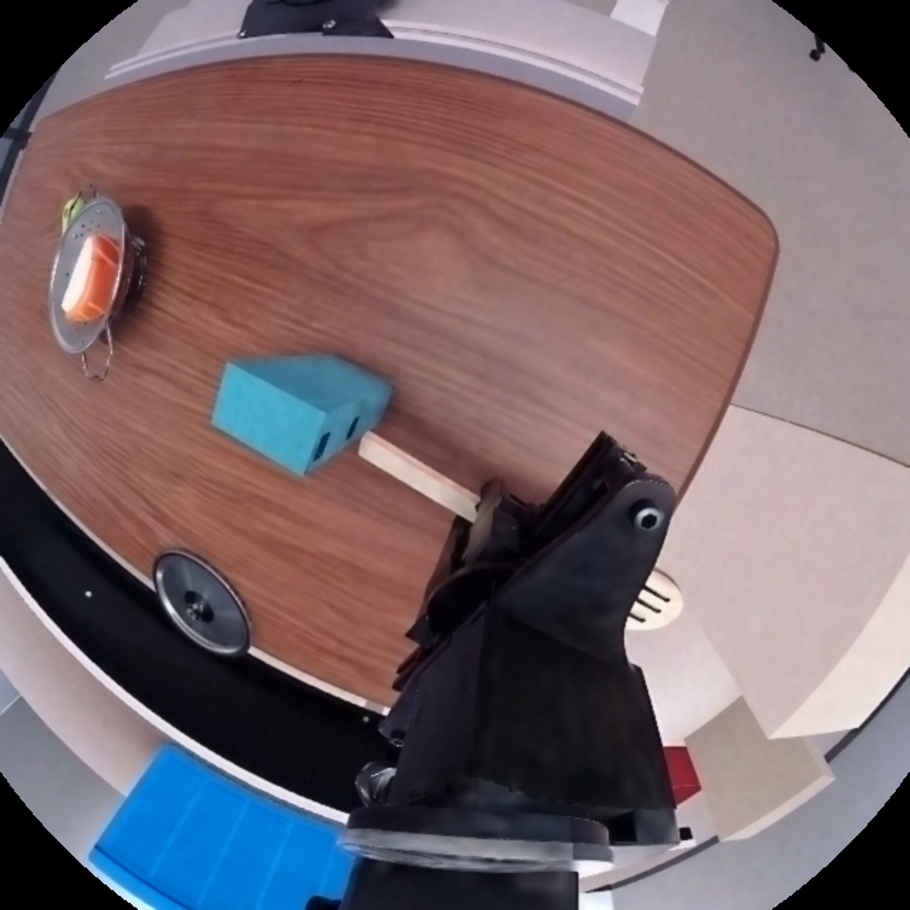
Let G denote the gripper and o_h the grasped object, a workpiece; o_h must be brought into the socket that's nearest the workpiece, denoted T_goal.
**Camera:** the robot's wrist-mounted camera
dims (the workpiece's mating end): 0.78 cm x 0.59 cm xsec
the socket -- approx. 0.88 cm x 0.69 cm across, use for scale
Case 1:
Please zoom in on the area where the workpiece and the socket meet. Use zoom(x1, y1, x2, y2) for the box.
zoom(320, 350, 470, 500)
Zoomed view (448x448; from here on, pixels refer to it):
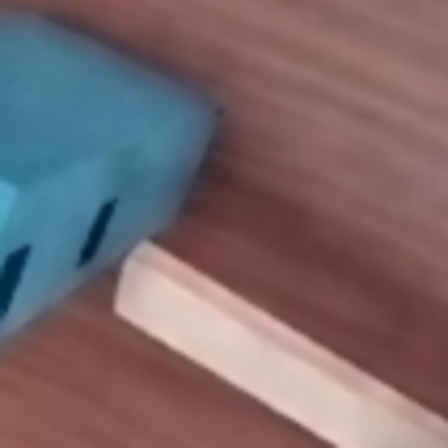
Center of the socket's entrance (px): (97, 233)
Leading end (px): (123, 270)
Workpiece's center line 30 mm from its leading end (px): (347, 405)
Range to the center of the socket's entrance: 13.8 cm
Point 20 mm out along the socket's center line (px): (243, 307)
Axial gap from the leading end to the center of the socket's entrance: 6 mm
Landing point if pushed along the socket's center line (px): (78, 247)
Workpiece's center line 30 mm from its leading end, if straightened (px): (356, 388)

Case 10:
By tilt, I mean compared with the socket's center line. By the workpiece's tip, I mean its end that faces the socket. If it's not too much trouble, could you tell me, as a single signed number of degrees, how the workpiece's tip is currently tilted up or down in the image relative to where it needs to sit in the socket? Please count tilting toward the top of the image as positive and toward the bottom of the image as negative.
+4°

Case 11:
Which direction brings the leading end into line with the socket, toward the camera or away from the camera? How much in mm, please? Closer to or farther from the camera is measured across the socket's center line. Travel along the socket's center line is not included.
Unclear from this view: probably between 2 mm toward and 8 mm away. I'd look again from closer, or from another side.

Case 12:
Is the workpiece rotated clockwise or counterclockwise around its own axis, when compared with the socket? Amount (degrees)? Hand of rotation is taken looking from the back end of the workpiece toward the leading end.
Unclear from this view: somewhere between 6 degrees counterclockwise and 35 degrees counterclockwise. I'd look again from closer, or from another side.

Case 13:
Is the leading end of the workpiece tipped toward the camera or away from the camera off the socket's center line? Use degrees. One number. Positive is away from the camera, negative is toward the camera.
-1
